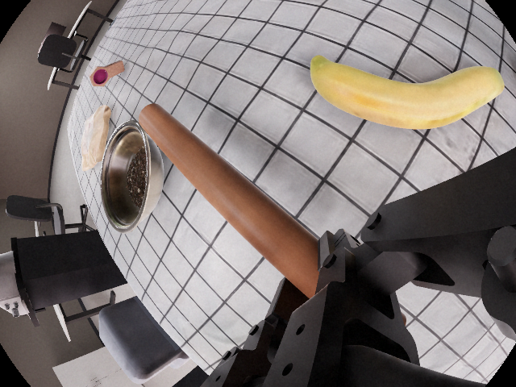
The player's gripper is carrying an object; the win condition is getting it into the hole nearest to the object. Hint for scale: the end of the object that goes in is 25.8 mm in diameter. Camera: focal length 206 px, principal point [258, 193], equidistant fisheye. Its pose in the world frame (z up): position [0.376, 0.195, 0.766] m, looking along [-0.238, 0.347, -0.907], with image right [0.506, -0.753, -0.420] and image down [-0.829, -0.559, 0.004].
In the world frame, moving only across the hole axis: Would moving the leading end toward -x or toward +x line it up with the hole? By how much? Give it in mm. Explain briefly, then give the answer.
Move to the right ≈ 4.2 mm, along [0.77, 0.00, -0.64]
Move toward the bottom of the picture ≈ 5.9 mm, along [-0.64, 0.00, -0.77]
x: 4.2 × 0.77 + 5.9 × -0.64 = -0.5 mm
So: 0.5 mm -x

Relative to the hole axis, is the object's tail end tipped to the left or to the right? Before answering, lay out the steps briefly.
Leading end at [151, 116]
50 mm back along its center line: [175, 140]
If it were straight, that would be at [178, 137]
The difference has a component of 4.3 px to the left
At about 1.26 px/mm, that's 4.3 / 1.26 = 3.4 mm
Its tail end leans asin(3.4 / 50) = 4° that way, so its leading end points to the right
So: left

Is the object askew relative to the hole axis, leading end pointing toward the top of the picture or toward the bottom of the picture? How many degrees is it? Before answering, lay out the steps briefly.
Leading end at [151, 116]
50 mm back along its center line: [175, 140]
If it were straight, that would be at [178, 137]
The difference has a component of 1.0 px toward the bottom of the picture
At about 1.0 px/mm, that's 1.0 / 1.0 = 1.0 mm
Its tail end leans asin(1.0 / 50) = 1° that way, so its leading end points toward the top of the picture
So: 1° up

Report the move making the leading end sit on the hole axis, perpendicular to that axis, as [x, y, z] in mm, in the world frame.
[-0.6, 0.0, -7.2]

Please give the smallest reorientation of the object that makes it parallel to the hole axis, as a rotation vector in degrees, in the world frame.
[2, 0, 4]

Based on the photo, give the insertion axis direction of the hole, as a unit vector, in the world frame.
[0.00, 1.00, 0.00]

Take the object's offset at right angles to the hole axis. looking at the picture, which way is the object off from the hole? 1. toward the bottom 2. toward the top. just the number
2

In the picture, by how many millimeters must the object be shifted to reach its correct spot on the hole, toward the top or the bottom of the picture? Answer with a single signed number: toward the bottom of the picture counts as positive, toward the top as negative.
+5.9 mm

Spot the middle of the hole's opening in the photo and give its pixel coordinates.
[100, 76]

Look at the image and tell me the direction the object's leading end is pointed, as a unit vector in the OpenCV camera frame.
[-0.71, -0.61, 0.36]

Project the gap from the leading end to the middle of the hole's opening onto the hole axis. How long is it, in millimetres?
Can't tell exactly at this size: about 226 to 272 mm. A closer look would settle it.

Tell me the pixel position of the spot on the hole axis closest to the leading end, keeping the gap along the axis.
[156, 118]

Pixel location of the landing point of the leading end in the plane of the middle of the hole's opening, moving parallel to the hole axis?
[97, 75]
